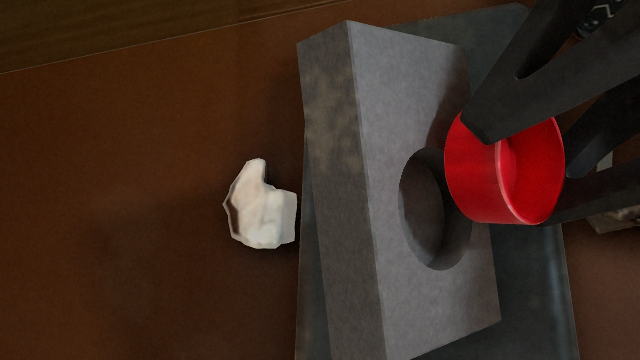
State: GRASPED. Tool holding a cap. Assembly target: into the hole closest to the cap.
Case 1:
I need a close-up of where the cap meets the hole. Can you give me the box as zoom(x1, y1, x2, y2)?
zoom(260, 0, 620, 360)
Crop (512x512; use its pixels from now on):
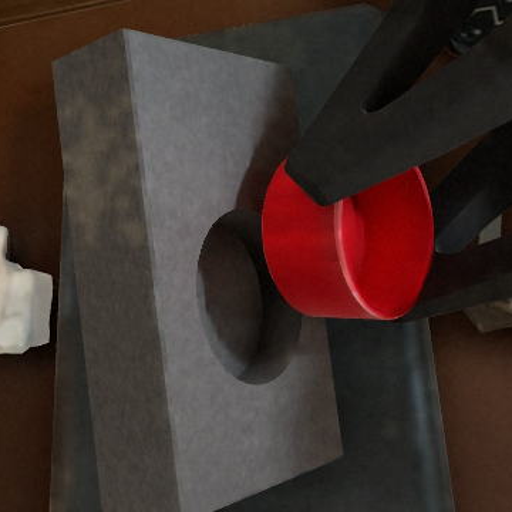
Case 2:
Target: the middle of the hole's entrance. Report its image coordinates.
(253, 295)
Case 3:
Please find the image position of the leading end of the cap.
(310, 233)
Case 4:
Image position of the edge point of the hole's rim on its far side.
(300, 287)
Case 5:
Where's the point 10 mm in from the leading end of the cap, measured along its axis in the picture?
(360, 229)
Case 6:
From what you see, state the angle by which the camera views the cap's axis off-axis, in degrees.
55
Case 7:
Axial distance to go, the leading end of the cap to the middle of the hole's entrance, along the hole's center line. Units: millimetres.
6.3 mm
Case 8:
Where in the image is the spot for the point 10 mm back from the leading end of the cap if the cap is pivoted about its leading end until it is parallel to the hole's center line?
(361, 224)
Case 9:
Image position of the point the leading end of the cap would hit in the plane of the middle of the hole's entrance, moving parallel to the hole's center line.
(281, 238)
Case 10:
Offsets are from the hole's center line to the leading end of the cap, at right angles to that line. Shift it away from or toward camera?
Toward
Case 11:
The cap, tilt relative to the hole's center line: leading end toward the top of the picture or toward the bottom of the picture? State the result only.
up
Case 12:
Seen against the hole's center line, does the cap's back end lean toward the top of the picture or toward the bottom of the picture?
down
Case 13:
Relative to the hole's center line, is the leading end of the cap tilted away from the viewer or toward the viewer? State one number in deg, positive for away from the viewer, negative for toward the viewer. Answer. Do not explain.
4
